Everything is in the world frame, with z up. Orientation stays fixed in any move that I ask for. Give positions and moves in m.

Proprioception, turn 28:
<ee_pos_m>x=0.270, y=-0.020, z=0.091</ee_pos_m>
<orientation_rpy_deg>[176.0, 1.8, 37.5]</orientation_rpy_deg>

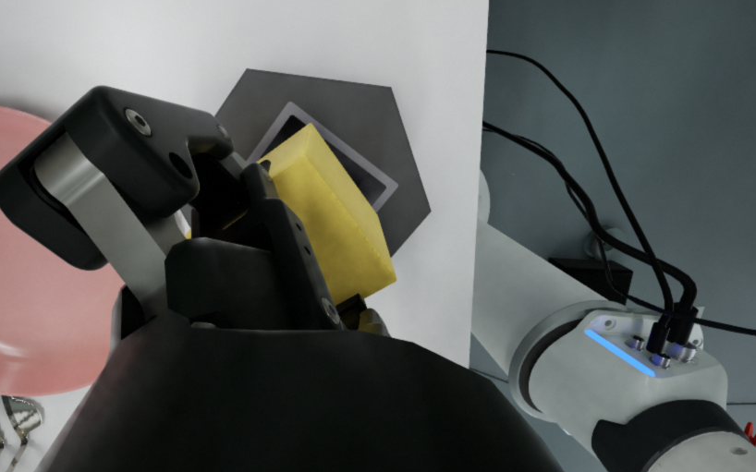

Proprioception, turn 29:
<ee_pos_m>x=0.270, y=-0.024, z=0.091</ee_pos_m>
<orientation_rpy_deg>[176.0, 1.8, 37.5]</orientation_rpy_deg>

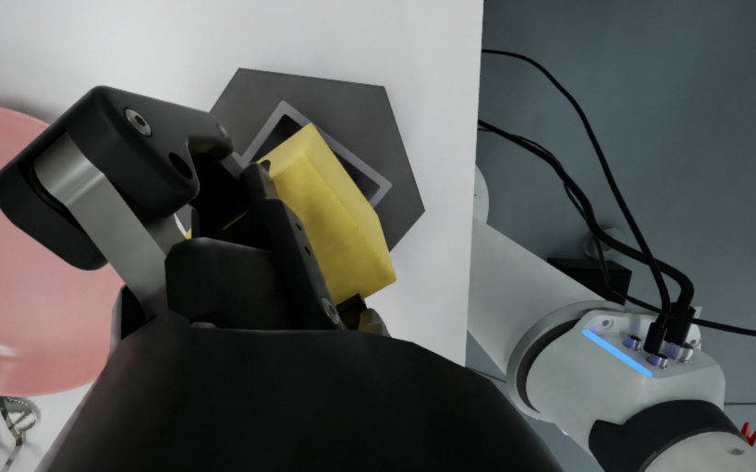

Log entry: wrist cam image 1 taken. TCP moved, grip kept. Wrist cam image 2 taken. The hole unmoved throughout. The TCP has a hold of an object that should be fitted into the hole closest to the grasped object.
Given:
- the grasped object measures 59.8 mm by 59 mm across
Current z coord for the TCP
0.091

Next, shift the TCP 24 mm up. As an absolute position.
x=0.270, y=-0.024, z=0.115

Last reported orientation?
[176.0, 1.8, 37.5]
